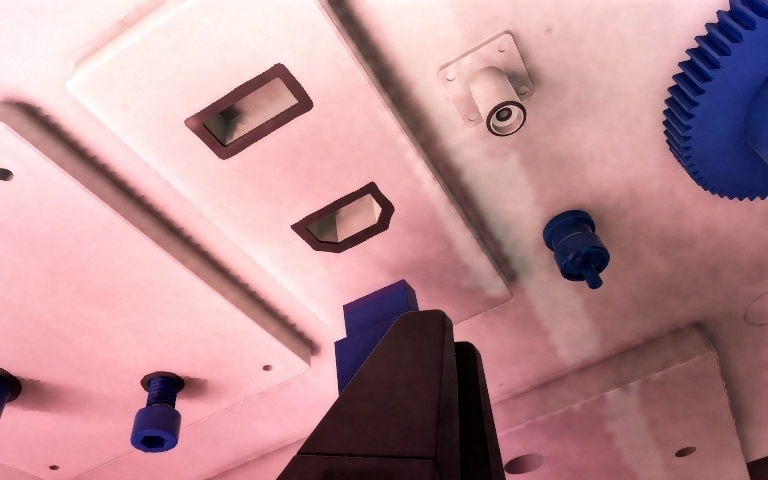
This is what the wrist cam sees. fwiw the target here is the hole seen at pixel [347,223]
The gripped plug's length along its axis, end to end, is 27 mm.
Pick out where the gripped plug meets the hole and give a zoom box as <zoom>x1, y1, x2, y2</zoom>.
<zoom>250, 150, 470, 370</zoom>
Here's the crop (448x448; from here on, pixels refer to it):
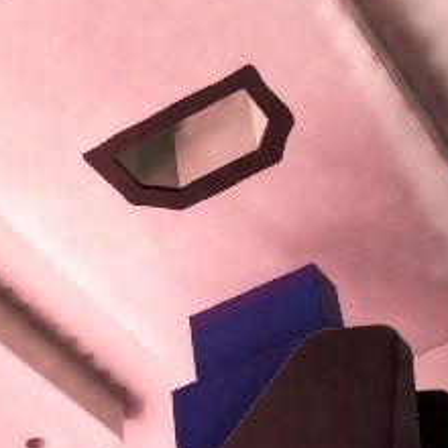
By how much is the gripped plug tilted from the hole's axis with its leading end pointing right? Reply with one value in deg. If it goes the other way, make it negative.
1
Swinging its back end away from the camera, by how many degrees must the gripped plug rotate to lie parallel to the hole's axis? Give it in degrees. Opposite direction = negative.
-5
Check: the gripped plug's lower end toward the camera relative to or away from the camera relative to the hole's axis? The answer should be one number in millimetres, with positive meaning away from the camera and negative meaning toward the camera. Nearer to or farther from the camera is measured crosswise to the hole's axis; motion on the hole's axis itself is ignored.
12.3
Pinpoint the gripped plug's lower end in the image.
(266, 305)
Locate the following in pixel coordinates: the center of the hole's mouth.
(198, 149)
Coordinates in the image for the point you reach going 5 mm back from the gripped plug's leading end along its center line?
(271, 340)
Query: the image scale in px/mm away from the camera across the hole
6.2
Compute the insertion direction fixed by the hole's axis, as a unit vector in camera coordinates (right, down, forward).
[-0.14, -0.68, 0.72]
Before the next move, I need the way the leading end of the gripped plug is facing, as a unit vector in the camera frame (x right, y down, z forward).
[-0.13, -0.75, 0.65]
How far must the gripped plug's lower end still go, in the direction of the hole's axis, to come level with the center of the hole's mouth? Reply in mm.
15.6 mm
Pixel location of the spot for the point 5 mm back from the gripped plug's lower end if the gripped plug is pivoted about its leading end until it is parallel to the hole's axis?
(272, 338)
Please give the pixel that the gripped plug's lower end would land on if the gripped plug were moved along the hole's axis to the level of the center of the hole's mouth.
(250, 213)
